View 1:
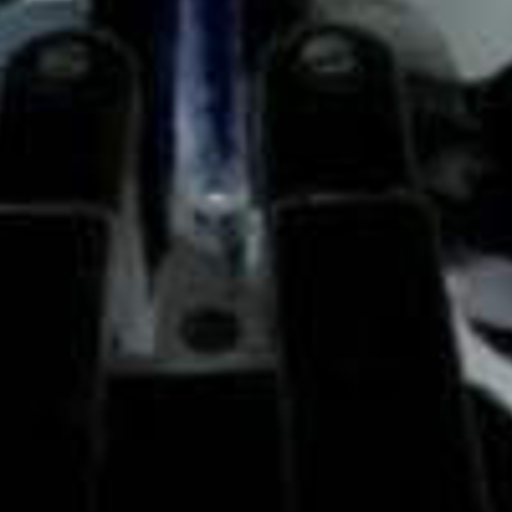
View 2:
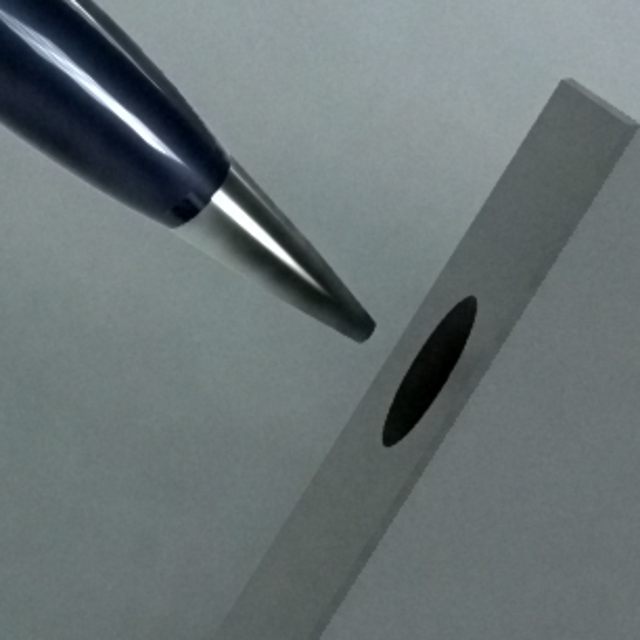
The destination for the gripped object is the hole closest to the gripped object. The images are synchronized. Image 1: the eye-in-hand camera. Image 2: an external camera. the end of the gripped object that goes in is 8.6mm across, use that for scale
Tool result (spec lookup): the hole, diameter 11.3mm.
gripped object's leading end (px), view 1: [232, 297]
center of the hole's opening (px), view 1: [210, 330]
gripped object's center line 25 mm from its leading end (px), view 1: [227, 241]
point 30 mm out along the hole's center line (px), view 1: [211, 222]
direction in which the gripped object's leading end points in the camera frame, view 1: [0.03, 0.38, 0.92]
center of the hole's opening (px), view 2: [429, 371]
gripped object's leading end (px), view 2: [366, 332]
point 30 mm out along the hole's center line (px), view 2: [36, 132]
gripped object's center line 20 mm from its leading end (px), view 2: [151, 152]
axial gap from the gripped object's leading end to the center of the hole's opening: 4 mm
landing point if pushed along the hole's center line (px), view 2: [411, 359]
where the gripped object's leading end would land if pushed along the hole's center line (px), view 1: [231, 309]
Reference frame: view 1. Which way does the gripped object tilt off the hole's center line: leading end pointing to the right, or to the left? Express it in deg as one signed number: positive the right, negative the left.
2
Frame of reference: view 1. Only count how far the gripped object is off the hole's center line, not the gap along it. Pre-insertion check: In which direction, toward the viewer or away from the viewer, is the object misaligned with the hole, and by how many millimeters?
Away from the viewer, 5 mm
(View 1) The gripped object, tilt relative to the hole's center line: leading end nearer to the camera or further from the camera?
further
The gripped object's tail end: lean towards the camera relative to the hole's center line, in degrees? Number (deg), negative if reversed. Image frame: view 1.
16
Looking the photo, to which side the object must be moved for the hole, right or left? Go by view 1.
Left
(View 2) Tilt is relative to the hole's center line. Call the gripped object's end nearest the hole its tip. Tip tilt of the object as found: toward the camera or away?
As found, the tip is tilted 15° away from the camera.
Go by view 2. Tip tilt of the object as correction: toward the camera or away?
As correction, the tip should be tilted 15° toward the camera.
